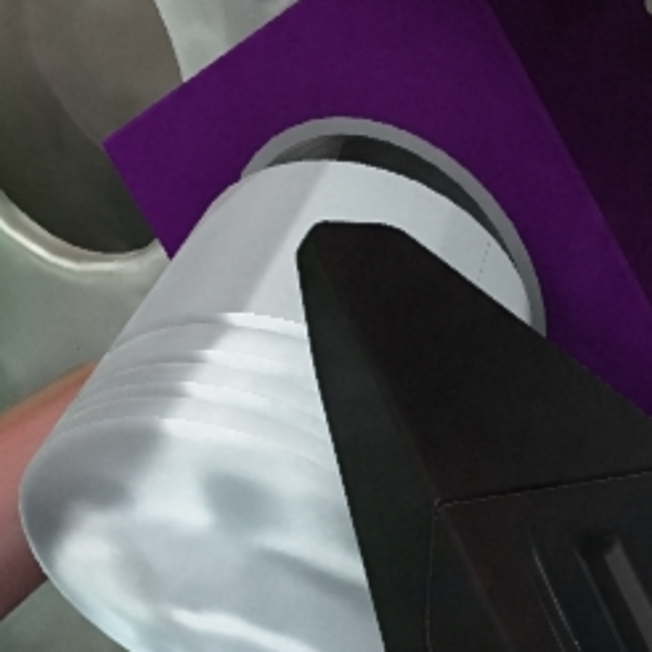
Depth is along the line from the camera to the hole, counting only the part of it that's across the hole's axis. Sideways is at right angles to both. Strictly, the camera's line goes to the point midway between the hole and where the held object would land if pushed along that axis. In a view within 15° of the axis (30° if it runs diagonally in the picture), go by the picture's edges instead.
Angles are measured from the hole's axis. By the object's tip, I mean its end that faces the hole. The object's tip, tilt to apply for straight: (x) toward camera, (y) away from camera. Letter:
x
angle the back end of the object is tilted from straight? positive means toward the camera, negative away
+3°
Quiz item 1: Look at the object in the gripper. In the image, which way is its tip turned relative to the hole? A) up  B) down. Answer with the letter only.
A
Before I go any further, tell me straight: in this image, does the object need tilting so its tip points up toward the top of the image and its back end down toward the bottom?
No
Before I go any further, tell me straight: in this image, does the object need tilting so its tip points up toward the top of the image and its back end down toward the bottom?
No
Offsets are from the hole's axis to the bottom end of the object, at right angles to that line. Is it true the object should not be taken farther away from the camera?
No
